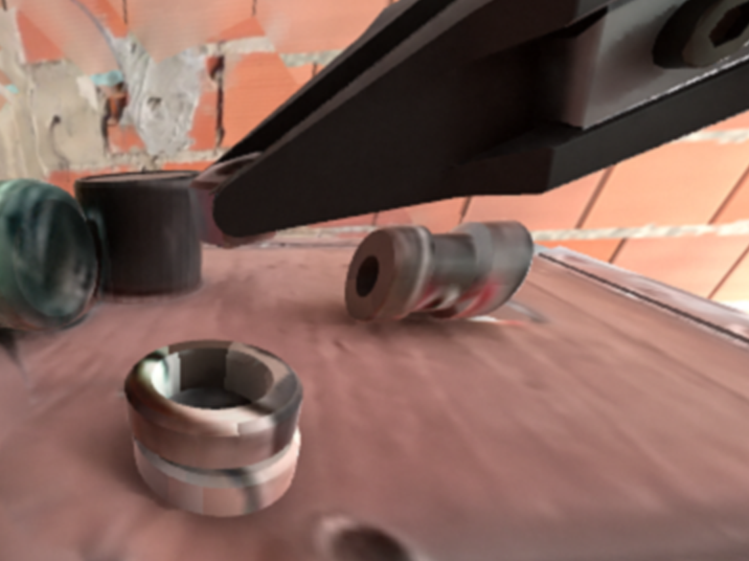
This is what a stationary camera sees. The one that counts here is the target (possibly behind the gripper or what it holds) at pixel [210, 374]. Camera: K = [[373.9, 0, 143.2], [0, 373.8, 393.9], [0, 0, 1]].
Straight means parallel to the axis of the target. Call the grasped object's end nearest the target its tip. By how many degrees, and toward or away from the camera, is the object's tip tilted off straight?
9 degrees, away from the camera.
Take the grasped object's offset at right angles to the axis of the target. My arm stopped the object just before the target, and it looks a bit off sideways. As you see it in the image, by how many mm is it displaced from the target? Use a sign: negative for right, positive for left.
-5 mm
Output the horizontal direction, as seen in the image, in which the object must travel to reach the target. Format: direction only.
left
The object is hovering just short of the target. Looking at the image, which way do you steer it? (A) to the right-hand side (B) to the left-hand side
B
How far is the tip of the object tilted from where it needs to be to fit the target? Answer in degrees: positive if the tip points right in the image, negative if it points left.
+11°
